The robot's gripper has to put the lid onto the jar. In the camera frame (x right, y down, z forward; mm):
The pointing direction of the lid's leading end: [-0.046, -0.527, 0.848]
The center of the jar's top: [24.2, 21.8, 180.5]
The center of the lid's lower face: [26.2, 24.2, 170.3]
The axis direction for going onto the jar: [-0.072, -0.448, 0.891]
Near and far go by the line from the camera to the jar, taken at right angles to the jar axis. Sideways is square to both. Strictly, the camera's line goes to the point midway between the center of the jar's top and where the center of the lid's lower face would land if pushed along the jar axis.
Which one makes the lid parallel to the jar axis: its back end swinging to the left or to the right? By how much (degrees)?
3 degrees right
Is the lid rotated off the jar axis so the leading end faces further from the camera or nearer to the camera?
nearer
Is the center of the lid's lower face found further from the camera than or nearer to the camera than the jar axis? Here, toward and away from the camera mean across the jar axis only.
nearer
